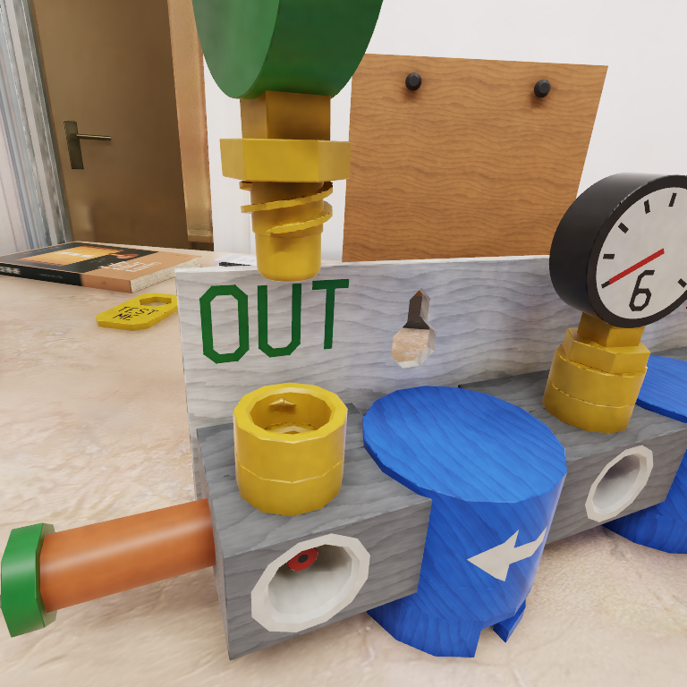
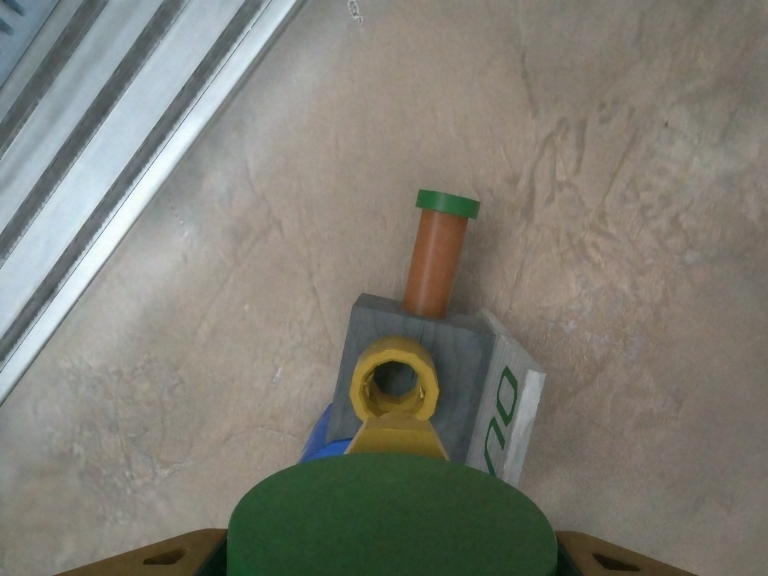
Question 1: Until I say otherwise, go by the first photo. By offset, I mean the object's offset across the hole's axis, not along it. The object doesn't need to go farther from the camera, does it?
No, it doesn't.
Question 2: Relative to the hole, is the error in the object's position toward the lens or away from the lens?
Away from the lens
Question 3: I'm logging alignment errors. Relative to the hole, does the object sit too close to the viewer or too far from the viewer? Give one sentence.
It sits too far from the viewer.
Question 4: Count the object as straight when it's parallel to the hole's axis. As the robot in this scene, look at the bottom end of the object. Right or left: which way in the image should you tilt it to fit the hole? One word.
left
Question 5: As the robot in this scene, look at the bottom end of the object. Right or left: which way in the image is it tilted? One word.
right
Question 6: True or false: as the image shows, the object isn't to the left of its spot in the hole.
False
